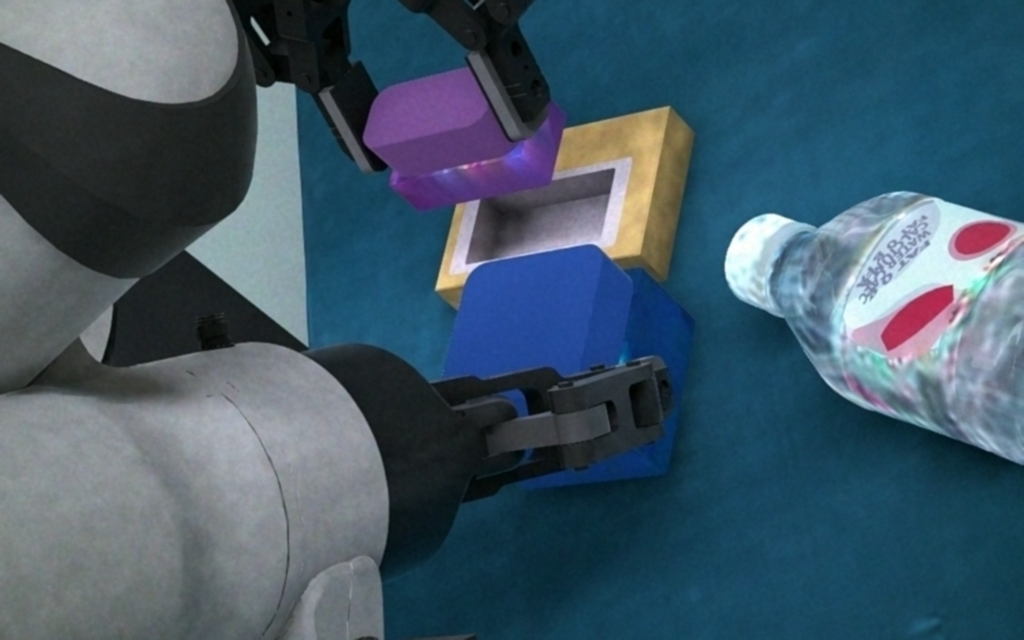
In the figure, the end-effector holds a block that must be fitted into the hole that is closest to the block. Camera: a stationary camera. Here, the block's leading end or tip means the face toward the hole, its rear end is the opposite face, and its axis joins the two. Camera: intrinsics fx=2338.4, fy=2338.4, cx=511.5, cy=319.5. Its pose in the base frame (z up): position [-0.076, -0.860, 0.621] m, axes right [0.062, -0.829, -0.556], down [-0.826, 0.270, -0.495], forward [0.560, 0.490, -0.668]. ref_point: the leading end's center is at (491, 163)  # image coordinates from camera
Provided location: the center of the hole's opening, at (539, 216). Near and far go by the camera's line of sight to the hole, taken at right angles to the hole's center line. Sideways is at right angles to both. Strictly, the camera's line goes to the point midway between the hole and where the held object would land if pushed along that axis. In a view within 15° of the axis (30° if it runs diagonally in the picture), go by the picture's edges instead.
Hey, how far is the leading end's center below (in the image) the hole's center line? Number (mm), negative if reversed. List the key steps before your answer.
Leading end at (491, 163), hole at (539, 216)
Gap along the axis ≈ 33.2 mm
Pushed straight in, it lands at (540, 210)
Its miss has a component of 5.5 px up in the image
Scale that way ≈ 2.64 px/mm
Offset = 5.5 / 2.64 = 2.1 mm
Answer: -2.1
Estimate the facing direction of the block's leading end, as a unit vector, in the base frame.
[0.00, -0.02, -1.00]
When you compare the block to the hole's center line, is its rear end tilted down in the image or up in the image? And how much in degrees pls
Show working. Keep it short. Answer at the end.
Leading end at (491, 163)
30 mm back along its center line: (443, 119)
If it were straight, that would be at (444, 118)
The difference has a component of 1.4 px down in the image
At about 2.77 px/mm, that's 1.4 / 2.77 = 0.5 mm
Its rear end leans asin(0.5 / 30) = 1° that way, so its leading end points up in the image
Answer: Down, 1°
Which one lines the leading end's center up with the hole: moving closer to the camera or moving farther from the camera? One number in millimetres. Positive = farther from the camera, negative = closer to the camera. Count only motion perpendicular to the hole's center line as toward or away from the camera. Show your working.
Leading end at (491, 163), hole at (539, 216)
Gap along the axis ≈ 33.2 mm
Pushed straight in, it lands at (540, 210)
Its miss has a component of 3.2 px farther from the camera
Scale that way ≈ 1.72 px/mm
Offset = 3.2 / 1.72 = 1.9 mm
Answer: -1.9
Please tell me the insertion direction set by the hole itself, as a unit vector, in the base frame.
[0.00, 0.00, -1.00]
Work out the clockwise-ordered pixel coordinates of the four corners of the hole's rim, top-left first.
(481, 194), (616, 167), (600, 240), (464, 265)
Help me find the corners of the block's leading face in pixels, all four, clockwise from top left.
(436, 143), (567, 113), (550, 184), (417, 212)
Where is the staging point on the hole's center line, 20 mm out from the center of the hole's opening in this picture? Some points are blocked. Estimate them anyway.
(510, 188)
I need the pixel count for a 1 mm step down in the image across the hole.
2.6
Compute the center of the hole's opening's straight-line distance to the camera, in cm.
88.7 cm
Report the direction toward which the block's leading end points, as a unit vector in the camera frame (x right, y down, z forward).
[0.57, 0.49, 0.66]
